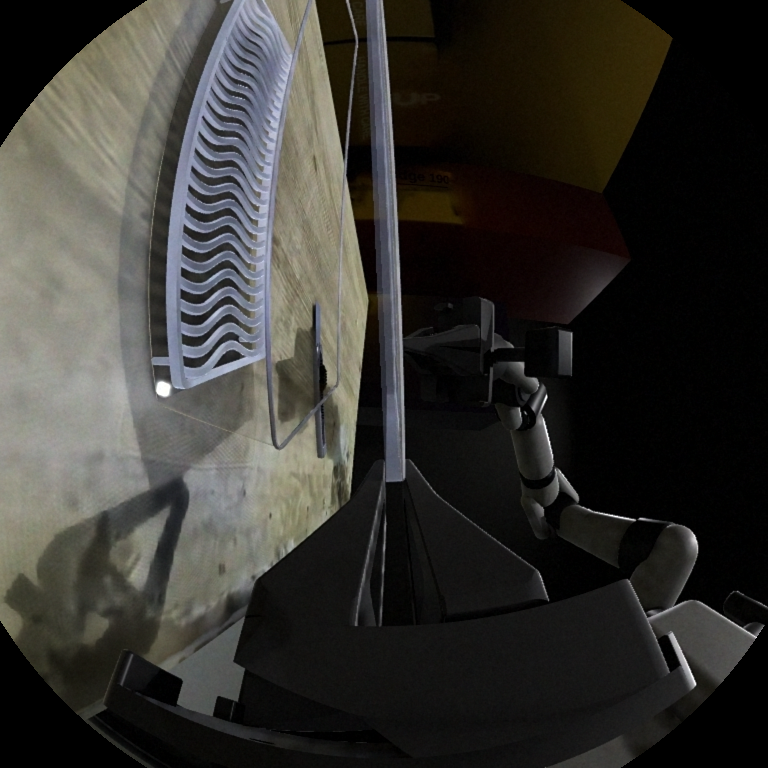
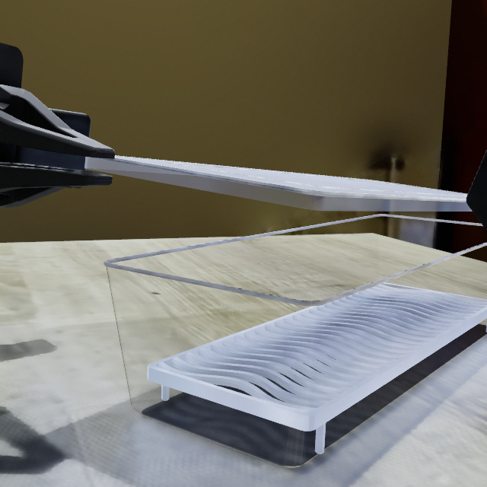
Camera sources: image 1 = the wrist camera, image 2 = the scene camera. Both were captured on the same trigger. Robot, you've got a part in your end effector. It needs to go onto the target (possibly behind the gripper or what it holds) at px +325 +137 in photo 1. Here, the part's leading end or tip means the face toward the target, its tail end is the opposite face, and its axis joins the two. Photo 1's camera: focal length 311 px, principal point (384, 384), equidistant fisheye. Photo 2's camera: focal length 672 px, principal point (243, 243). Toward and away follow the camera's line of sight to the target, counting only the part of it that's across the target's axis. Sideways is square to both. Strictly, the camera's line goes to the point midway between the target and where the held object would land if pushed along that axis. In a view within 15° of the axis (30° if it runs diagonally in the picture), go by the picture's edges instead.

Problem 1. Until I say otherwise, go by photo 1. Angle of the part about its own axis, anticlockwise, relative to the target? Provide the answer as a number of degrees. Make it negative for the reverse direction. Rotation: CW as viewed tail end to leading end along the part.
1
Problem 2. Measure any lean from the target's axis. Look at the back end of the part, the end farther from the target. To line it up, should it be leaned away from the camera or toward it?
Toward it
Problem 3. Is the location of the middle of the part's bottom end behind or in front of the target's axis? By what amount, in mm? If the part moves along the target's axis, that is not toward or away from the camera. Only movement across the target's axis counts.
In front, 4 mm
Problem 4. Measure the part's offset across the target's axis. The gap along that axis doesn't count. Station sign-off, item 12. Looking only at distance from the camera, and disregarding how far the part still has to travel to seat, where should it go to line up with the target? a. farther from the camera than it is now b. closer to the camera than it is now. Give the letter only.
a
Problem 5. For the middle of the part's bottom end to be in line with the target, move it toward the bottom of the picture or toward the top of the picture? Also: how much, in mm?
Down, 1 mm
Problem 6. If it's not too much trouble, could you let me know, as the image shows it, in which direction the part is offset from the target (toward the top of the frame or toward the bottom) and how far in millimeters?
Toward the top of the frame, 1 mm
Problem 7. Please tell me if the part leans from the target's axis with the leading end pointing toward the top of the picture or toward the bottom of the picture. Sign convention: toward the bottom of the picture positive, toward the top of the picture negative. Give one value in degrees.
1
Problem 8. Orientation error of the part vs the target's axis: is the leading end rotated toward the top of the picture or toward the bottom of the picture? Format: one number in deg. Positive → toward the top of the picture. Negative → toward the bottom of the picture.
-1
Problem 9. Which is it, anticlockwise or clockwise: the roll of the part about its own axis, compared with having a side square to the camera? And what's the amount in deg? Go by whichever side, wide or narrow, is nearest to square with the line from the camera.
Clockwise, 32°
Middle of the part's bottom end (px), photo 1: (374, 132)
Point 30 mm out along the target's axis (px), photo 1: (386, 134)
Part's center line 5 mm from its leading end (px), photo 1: (384, 131)
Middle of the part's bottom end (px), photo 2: (355, 194)
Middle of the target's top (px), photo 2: (361, 241)
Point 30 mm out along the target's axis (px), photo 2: (364, 185)
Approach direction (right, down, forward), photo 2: [-0.03, 0.99, 0.16]
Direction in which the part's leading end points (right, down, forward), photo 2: [-0.13, 0.98, 0.14]
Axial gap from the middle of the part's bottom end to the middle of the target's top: 25 mm
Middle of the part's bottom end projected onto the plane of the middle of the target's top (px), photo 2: (353, 240)
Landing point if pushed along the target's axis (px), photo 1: (323, 135)
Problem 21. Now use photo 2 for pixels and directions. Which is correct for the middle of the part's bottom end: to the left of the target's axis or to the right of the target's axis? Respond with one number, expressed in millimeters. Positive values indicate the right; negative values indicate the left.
-4
